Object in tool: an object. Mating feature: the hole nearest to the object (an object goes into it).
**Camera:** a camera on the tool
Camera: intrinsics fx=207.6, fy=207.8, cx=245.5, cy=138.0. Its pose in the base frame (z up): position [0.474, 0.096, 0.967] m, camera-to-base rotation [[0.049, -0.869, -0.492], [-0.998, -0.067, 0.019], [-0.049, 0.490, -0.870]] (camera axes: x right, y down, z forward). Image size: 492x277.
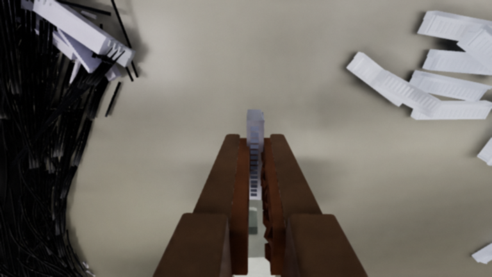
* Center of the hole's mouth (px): [246, 220]
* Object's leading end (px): [254, 191]
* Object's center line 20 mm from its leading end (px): [254, 146]
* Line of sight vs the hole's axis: 27 deg
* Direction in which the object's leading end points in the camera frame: [0.01, 0.83, 0.55]
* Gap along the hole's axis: 17.4 mm
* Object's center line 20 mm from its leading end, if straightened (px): [246, 153]
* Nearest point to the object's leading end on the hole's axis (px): [239, 197]
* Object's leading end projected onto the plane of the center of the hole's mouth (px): [259, 215]
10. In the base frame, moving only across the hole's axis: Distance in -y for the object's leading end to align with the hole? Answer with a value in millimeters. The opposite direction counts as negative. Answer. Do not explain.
-5.0
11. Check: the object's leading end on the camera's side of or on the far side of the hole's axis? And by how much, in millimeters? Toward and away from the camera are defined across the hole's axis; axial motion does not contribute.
0.8 mm to the far side
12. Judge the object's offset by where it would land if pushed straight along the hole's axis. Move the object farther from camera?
No
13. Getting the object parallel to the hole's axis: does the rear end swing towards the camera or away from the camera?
Towards
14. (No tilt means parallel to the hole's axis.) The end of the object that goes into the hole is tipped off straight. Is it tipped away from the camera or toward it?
toward
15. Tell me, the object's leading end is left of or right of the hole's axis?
Right
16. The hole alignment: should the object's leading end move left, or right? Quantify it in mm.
5.5 mm left
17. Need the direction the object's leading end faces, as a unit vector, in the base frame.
[-1.00, -0.06, -0.07]
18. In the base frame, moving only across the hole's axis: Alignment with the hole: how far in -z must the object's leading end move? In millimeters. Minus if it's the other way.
-2.0
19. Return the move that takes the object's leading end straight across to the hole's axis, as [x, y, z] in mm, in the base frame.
[-1.4, 5.0, 2.0]
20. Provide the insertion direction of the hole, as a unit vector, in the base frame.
[-0.96, -0.18, -0.23]
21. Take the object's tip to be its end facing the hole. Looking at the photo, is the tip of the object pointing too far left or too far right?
It's pointing too far left.
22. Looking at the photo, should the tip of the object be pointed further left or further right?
It should be pointed further right.
